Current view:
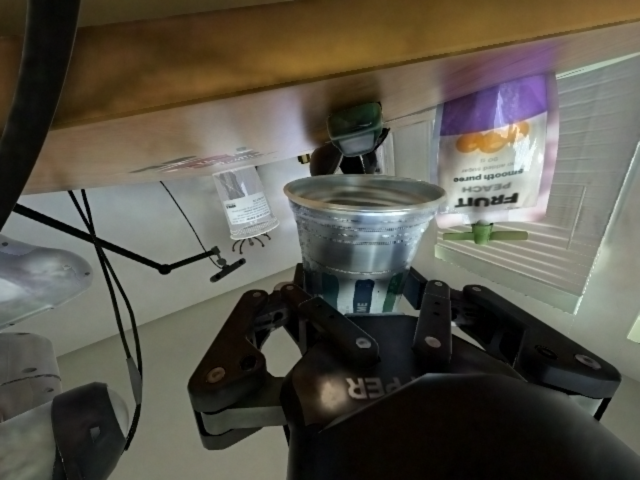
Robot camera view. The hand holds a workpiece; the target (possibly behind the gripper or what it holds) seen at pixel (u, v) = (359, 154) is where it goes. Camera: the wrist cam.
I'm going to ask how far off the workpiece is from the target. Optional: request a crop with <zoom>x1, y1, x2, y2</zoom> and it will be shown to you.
<zoom>220, 90, 500, 370</zoom>
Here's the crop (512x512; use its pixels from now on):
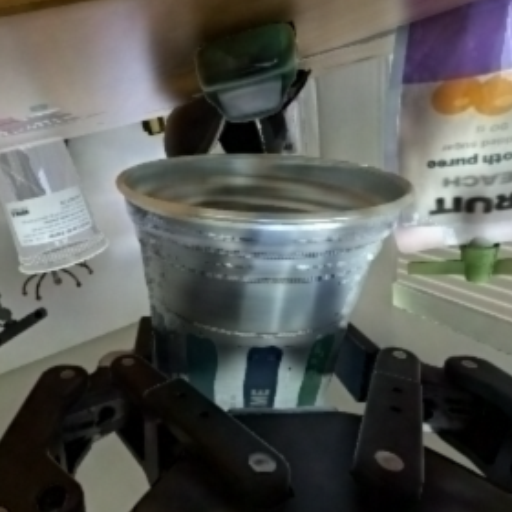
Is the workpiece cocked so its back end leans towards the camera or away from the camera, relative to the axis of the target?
Away
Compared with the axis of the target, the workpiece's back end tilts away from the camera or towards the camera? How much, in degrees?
Away, 1.7°
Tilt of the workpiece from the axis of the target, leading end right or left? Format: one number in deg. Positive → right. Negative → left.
+12.9
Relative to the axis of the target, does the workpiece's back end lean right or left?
Left
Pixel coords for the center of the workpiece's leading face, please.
(256, 172)
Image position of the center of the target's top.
(254, 117)
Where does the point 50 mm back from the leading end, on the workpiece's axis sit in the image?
(245, 297)
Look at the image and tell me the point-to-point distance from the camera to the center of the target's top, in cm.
13.2 cm
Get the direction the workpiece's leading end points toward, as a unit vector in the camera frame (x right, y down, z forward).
[0.00, -0.89, -0.45]
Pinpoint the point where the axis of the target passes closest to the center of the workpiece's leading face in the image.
(261, 170)
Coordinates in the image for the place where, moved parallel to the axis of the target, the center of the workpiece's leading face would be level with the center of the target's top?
(248, 119)
